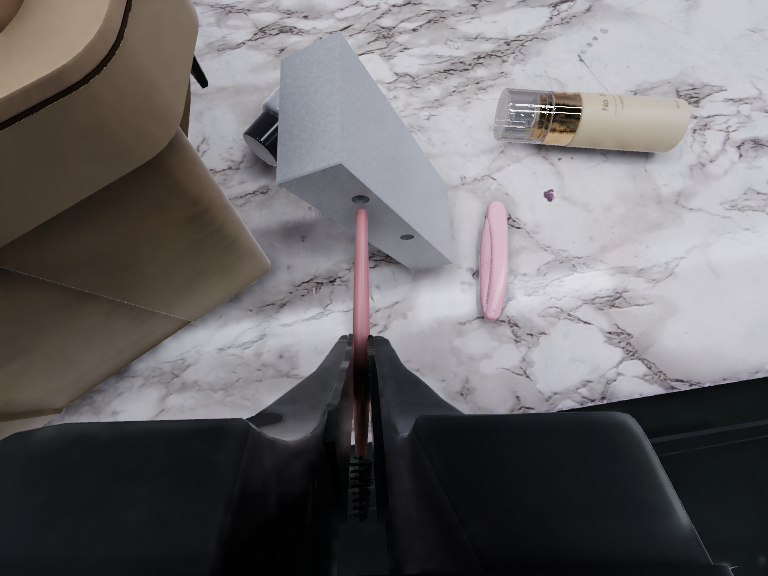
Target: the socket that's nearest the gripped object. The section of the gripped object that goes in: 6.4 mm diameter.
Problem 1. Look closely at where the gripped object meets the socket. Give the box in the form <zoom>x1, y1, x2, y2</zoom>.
<zoom>320, 190, 420, 290</zoom>
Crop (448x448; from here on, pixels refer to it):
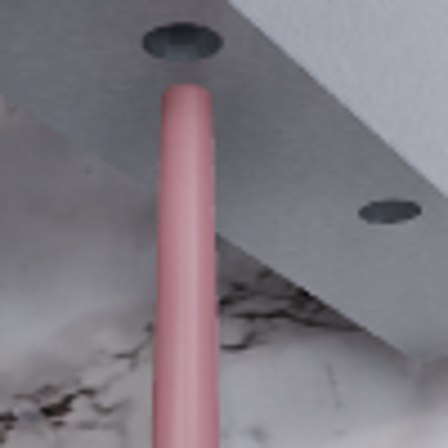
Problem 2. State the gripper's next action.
Swing the gripped object's rear end 4° toward the viewer, pivoting on its leading end. Shift the gripped object 6.3 mm toward the viewer. Then push it straight in.
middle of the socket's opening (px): x=182, y=43
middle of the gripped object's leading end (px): x=186, y=89
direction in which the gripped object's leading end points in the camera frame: [-0.01, -0.98, 0.18]
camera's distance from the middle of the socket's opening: 15.7 cm
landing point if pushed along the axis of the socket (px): x=186, y=75
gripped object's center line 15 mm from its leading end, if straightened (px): x=189, y=242
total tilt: 4°
